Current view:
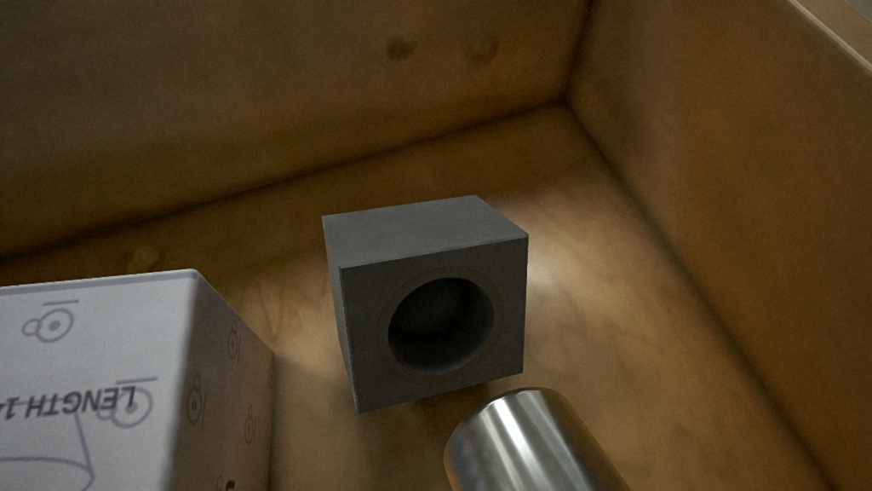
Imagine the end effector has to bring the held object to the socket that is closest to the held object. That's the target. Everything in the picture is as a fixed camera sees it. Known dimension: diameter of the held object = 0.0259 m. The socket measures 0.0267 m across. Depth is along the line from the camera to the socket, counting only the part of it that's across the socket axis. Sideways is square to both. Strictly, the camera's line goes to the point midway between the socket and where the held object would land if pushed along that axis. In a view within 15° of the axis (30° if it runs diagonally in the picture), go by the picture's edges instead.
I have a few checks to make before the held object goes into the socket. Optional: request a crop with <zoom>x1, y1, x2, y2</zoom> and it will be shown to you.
<zoom>240, 111, 620, 491</zoom>
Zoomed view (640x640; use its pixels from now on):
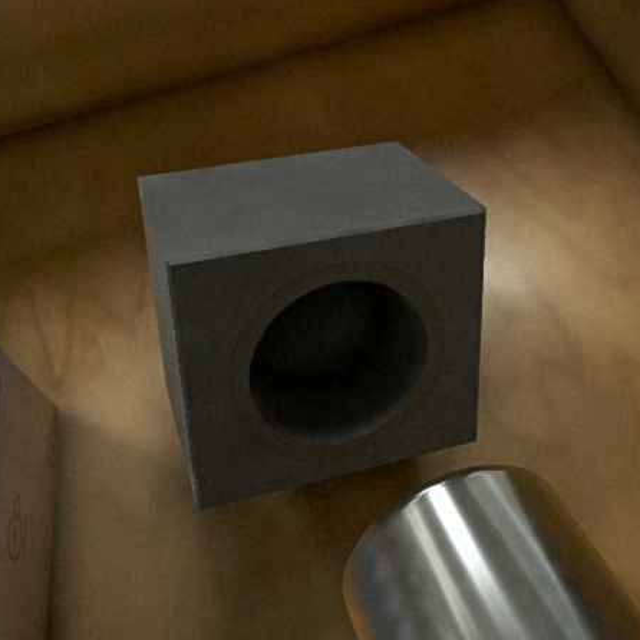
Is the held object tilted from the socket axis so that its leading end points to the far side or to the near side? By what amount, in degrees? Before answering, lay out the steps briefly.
If it were straight, the held object would be seen about 50° from end-on
It's seen about 60° from end-on
Its back end leans 60 - 50 = 10° to the far side, so its leading end points to the near side
So: near side, 10°
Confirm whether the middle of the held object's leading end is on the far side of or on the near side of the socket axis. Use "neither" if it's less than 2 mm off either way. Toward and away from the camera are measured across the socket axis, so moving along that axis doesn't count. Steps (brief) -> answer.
Leading end at [447, 540], socket at [341, 365]
Gap along the axis ≈ 31.7 mm
Pushed straight in, it lands at [352, 386]
Its miss has a component of 23.0 px to the far side
Scale that way ≈ 5.58 px/mm
Offset = 23.0 / 5.58 = 4.1 mm
So: far side
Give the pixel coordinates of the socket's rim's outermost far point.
[379, 427]
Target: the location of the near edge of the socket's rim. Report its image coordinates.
[298, 297]
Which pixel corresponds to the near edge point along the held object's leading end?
[410, 483]
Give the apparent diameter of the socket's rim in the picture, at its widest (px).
188 px
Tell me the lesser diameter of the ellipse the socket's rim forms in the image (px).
151 px
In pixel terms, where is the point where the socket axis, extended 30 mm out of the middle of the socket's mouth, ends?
[429, 506]
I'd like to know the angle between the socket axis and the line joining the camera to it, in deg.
37°
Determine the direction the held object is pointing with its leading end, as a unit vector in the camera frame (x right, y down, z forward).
[-0.33, -0.52, 0.79]
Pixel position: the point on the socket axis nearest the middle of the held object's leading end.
[435, 517]
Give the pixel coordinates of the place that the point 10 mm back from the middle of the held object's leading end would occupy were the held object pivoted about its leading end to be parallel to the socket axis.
[490, 610]
